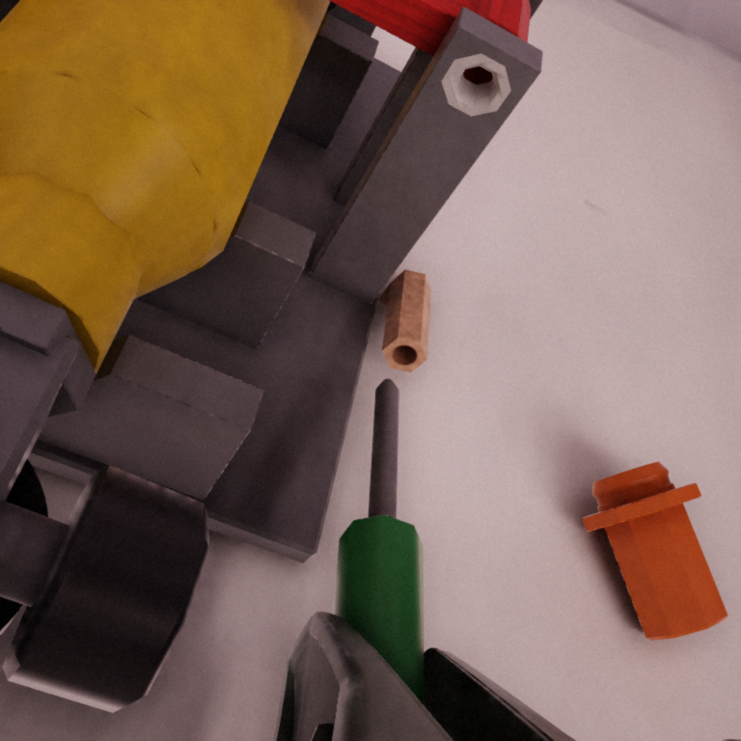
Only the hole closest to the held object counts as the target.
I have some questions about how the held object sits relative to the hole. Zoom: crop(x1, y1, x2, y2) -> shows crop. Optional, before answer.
crop(280, 320, 450, 490)
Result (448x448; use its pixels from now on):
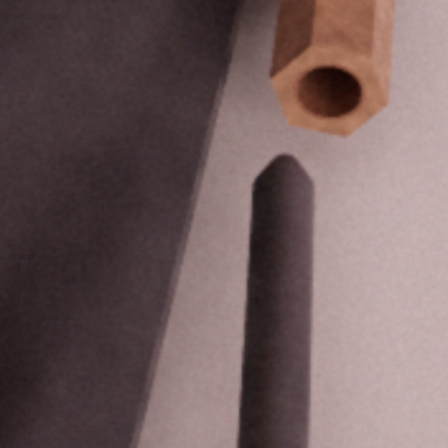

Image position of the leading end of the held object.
(285, 162)

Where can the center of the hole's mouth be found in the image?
(329, 92)

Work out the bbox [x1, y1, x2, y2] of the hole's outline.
[297, 66, 361, 117]

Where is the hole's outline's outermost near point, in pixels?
(332, 66)

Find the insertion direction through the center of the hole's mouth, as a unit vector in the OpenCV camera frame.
[0.09, -0.63, 0.77]

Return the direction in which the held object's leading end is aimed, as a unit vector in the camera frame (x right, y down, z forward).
[0.04, -0.64, 0.76]

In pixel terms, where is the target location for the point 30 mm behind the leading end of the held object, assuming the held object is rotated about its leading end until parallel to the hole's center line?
(259, 387)

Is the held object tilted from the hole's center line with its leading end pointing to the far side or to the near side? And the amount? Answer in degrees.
near side, 1°

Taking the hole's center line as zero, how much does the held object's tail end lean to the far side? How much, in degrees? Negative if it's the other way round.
+1

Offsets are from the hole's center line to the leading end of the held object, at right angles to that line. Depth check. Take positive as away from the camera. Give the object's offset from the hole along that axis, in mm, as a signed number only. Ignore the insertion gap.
-2

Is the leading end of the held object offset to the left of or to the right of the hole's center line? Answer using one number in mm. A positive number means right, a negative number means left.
-4

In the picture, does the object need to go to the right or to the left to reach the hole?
It needs to go to the right.

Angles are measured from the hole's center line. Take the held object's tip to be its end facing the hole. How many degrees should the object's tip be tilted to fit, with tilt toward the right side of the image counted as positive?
3°

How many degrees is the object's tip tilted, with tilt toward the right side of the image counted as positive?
-3°
